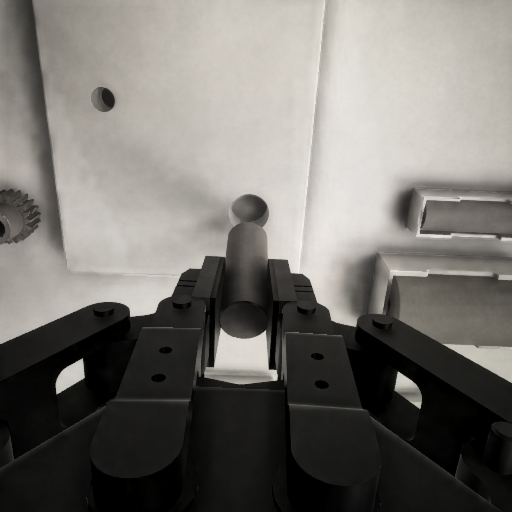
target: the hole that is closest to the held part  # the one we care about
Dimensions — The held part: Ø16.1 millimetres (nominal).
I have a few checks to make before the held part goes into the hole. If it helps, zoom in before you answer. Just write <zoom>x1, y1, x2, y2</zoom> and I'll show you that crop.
<zoom>150, 150, 340, 340</zoom>
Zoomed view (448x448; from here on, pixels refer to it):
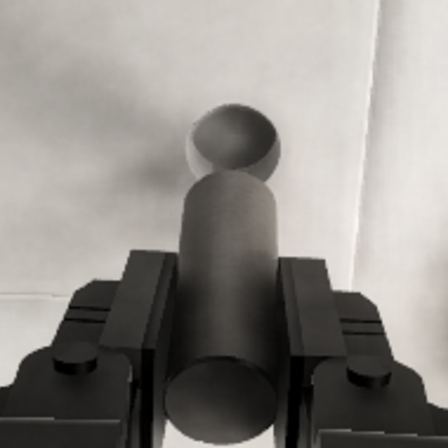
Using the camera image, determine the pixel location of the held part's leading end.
[230, 209]
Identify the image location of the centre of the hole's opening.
[233, 149]
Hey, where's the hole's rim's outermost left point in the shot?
[186, 148]
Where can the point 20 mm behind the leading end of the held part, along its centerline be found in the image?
[227, 277]
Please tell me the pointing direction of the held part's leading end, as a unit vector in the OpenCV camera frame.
[0.01, -0.56, 0.83]
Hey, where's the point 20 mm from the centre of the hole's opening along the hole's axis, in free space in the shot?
[232, 188]
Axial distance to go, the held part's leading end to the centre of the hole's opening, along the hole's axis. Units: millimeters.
14.0 mm
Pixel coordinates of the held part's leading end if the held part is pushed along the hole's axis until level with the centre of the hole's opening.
[231, 181]
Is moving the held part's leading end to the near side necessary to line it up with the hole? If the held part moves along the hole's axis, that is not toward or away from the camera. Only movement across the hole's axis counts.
Yes
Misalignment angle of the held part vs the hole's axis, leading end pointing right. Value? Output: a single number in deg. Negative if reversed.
1
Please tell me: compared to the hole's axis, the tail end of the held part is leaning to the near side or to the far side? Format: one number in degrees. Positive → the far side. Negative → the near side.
11
